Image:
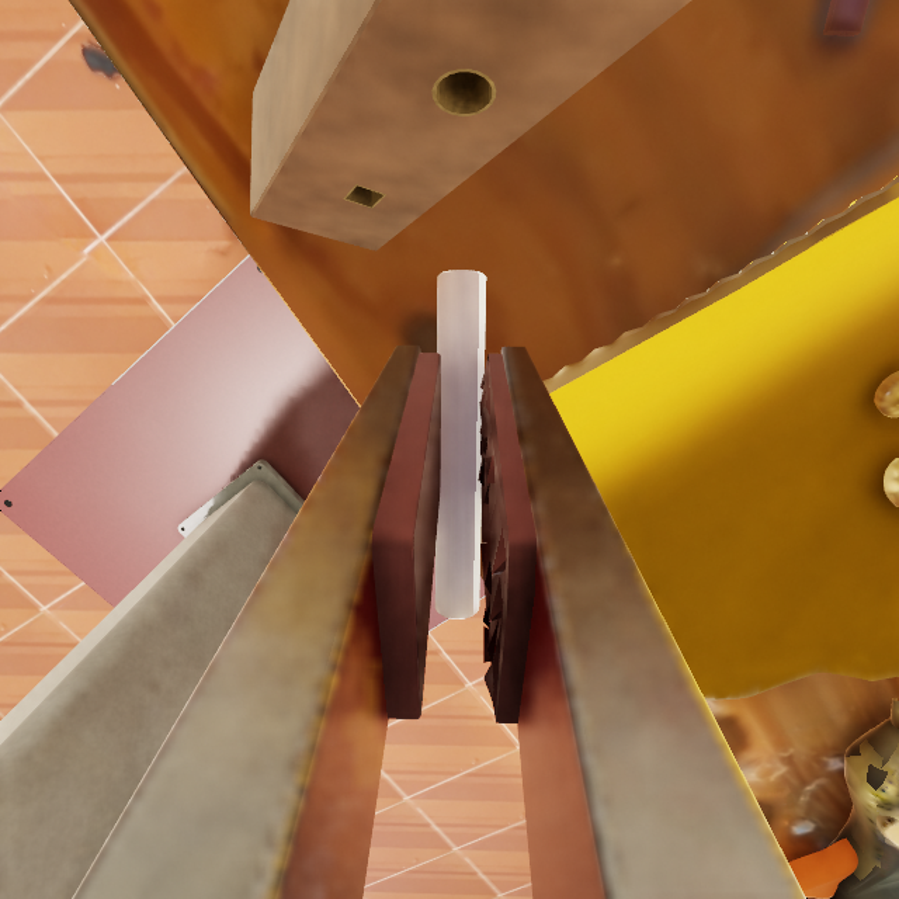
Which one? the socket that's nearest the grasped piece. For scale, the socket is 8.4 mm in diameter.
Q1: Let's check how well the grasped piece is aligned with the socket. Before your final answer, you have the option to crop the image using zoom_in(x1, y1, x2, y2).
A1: zoom_in(180, 0, 740, 560)
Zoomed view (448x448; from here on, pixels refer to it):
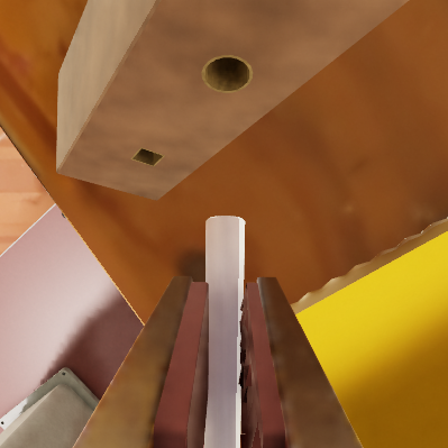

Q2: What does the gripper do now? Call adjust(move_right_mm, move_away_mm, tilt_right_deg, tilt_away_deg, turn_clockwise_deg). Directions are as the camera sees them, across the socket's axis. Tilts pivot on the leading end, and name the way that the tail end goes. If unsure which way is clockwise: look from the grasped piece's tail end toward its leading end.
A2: adjust(0.2, -1.6, 1, -12, 0)
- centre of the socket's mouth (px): (227, 75)
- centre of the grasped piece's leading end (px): (225, 219)
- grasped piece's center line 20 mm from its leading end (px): (223, 326)
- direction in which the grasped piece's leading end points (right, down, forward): [0.01, -0.99, -0.16]
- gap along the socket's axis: 26.4 mm
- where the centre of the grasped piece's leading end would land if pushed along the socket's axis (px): (226, 81)
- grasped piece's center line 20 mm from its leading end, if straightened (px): (224, 325)
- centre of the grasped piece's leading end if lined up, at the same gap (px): (226, 215)
